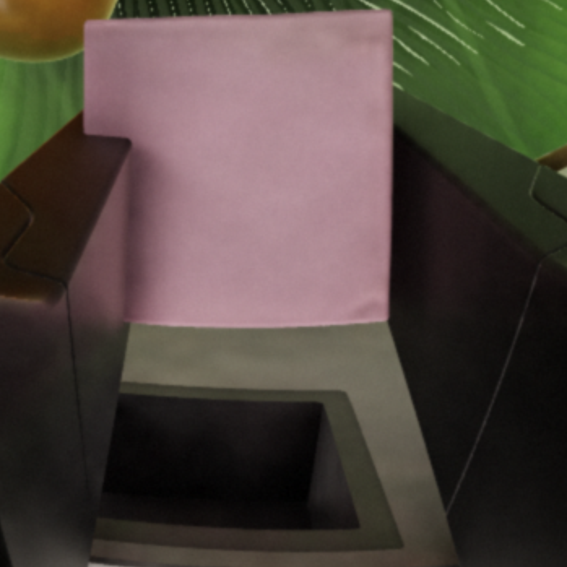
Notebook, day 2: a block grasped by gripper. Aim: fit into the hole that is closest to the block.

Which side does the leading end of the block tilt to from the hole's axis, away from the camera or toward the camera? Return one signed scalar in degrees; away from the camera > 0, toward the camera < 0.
-2
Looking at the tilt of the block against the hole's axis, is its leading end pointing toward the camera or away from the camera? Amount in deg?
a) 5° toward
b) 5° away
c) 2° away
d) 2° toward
d
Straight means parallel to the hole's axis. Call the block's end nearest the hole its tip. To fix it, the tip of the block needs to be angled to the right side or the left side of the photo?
It needs to be angled to the left side.
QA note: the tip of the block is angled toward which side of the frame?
Right
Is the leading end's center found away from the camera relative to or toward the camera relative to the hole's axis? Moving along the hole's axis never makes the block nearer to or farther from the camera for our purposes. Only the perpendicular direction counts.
Away
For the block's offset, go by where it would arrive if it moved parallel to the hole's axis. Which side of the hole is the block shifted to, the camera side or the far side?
The far side, 2 mm.
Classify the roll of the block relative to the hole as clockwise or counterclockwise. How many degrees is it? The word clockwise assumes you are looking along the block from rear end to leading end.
Clockwise, 9°
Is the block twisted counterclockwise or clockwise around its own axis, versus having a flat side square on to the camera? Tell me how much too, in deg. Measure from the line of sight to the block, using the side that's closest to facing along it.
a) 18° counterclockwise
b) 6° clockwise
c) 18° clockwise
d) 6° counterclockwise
b
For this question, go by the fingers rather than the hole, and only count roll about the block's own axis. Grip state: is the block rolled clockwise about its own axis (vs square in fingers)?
Yes
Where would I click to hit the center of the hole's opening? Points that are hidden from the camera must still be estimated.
[210, 453]
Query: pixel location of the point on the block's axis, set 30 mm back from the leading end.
[248, 53]
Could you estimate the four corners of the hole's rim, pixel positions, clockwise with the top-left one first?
[95, 387], [323, 402], [362, 530], [54, 511]
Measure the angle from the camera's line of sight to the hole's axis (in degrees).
60°
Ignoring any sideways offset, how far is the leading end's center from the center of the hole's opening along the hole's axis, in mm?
24 mm
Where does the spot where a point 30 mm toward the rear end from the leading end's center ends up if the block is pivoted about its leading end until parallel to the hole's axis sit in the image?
[271, 53]
